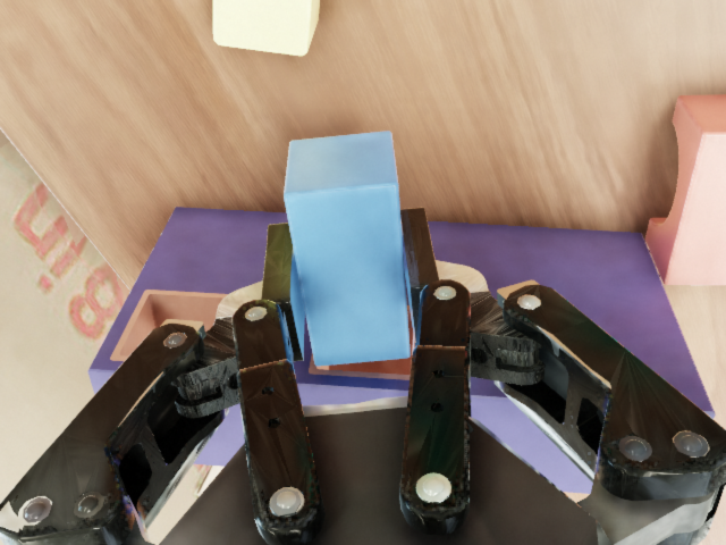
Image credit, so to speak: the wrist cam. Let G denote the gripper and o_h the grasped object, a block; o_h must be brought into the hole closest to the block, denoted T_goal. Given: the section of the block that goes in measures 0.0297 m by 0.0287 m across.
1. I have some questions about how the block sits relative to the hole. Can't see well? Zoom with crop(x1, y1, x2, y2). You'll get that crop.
crop(200, 110, 520, 430)
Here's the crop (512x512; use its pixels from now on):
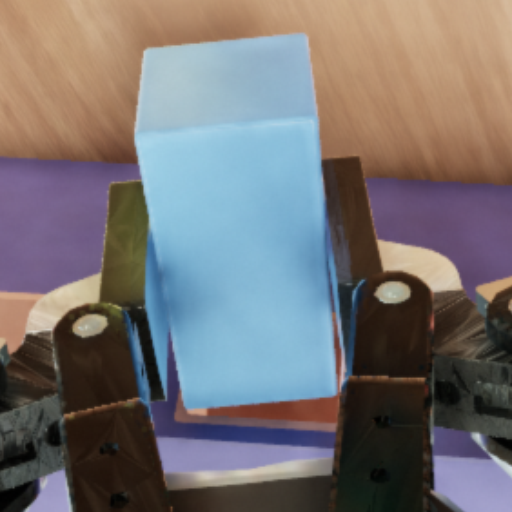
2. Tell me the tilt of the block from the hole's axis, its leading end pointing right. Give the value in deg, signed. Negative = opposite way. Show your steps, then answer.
Leading end at [259, 352]
50 mm back along its center line: [231, 133]
If it were straight, that would be at [263, 131]
The difference has a component of 32.0 px left
At about 5.92 px/mm, that's 32.0 / 5.92 = 5.4 mm
Its rear end leans asin(5.4 / 50) = 6° that way, so its leading end points right
=> 6
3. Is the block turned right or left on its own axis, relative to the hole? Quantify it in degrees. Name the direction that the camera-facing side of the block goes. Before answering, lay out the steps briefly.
Across its leading end, its midline runs from [186, 358] to [332, 345]
Matched to the hole, that would run from [187, 353] to [332, 350]
So it's rolled about 6° right
=> 6° right
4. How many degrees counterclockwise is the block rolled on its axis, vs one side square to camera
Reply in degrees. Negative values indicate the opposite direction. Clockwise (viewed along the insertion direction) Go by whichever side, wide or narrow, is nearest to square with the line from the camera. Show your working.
Across its leading end, its midline runs from [186, 358] to [332, 345]
Square to the camera, that would run from [186, 361] to [331, 342]
So it's rolled about 3° clockwise
=> -3
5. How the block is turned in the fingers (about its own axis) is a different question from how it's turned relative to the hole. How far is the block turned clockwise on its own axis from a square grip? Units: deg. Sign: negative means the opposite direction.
1
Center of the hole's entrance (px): [269, 364]
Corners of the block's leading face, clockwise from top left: [188, 309], [326, 297], [338, 399], [184, 412]
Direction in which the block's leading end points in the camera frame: [0.09, 0.79, 0.61]
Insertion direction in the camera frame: [-0.01, 0.79, 0.61]
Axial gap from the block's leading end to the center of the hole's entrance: 3.5 mm
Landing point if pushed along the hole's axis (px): [258, 365]
